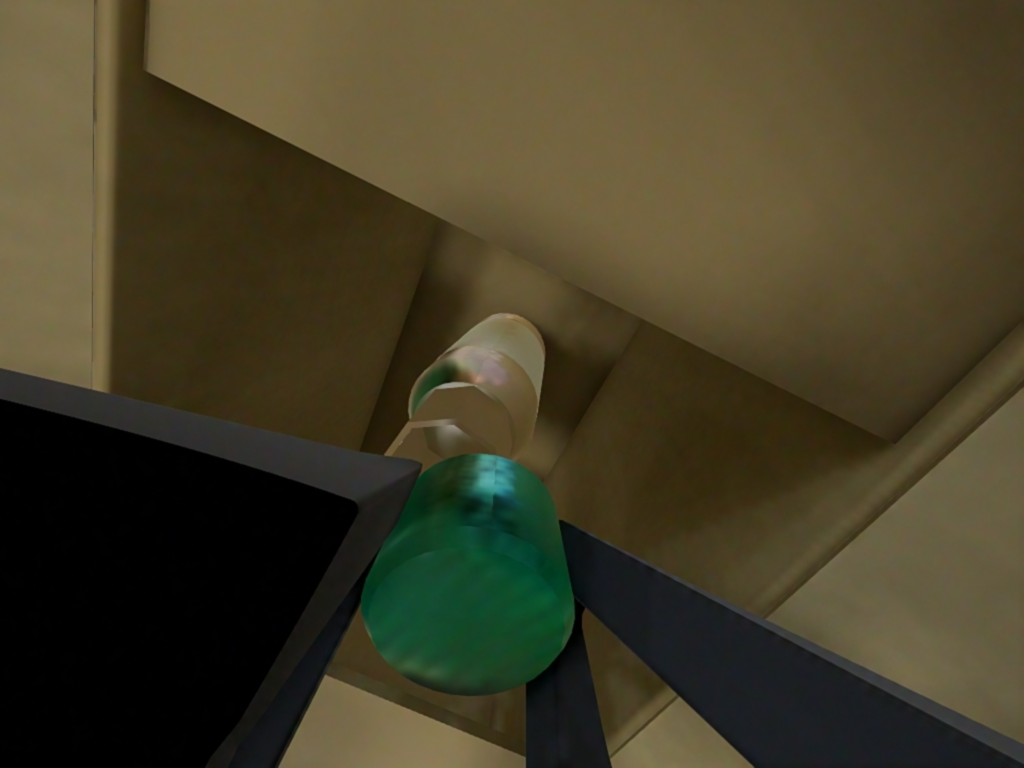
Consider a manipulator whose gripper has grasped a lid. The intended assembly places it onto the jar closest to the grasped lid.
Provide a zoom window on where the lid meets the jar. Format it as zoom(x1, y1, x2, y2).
zoom(350, 360, 670, 680)
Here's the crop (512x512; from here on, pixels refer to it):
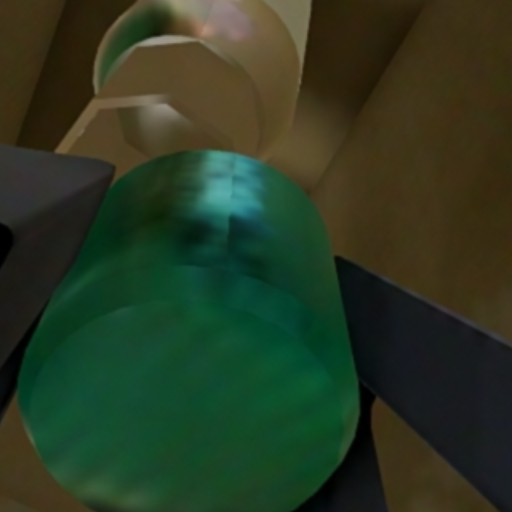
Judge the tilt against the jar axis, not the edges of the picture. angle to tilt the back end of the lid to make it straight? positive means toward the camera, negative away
-5.5°
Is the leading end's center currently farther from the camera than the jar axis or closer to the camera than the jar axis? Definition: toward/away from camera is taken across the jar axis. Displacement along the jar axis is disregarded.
Farther
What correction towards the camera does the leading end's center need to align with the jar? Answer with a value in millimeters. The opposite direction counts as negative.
3.3
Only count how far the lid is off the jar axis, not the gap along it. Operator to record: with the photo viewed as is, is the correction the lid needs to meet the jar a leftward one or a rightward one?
Leftward
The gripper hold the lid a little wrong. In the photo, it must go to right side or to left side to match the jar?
Left side
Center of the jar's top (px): x=148, y=179
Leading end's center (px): x=208, y=261
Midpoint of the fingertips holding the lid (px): x=204, y=256
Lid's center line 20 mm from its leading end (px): x=194, y=401
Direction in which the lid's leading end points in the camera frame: [-0.02, -0.29, 0.96]
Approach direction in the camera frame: [0.10, -0.35, 0.93]
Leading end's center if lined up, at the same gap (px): x=132, y=211
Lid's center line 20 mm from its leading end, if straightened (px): x=169, y=409
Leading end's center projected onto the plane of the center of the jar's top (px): x=218, y=225
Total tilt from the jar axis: 7.8°
